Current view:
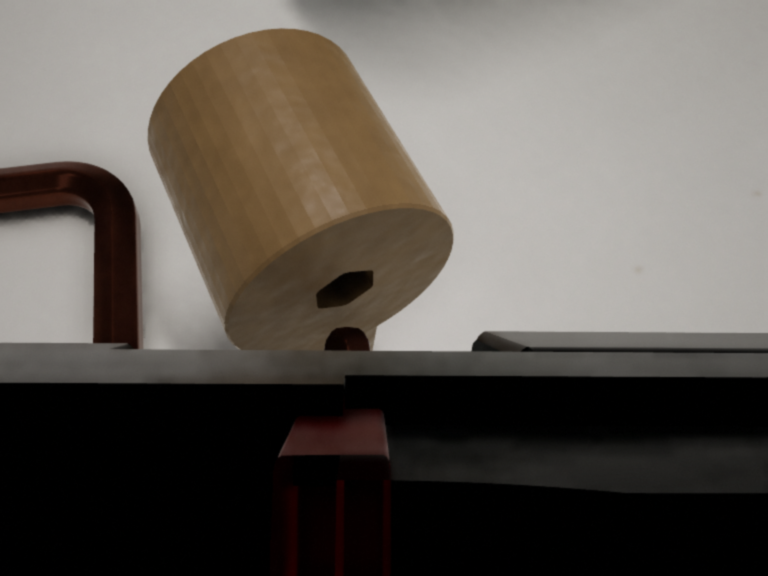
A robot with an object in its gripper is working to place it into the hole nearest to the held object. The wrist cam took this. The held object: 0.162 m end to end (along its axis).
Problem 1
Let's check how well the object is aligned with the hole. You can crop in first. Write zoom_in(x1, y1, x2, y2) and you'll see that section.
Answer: zoom_in(270, 250, 390, 370)
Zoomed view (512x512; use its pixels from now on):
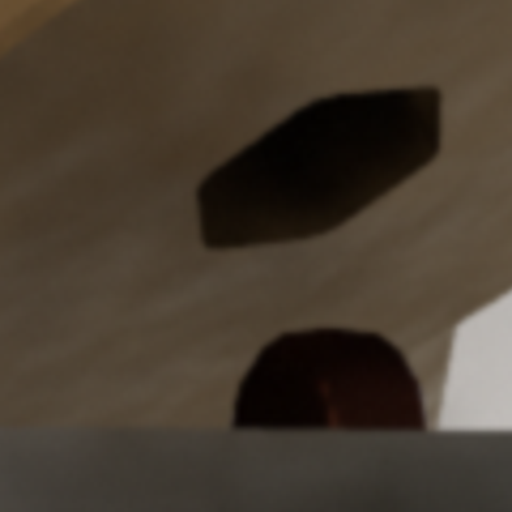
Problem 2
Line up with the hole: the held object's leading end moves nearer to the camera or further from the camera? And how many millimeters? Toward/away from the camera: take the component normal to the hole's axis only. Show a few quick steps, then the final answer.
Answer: Leading end at [332, 339], hole at [321, 169]
Gap along the axis ≈ 5.4 mm
Pushed straight in, it lands at [277, 231]
Its miss has a component of 35.4 px further from the camera
Scale that way ≈ 10.84 px/mm
Offset = 35.4 / 10.84 = 3.3 mm
=> Nearer, 3.3 mm
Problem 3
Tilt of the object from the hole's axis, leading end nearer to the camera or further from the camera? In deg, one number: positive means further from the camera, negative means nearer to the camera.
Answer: -10
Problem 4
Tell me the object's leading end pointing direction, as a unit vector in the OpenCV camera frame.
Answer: [0.01, -0.96, 0.26]
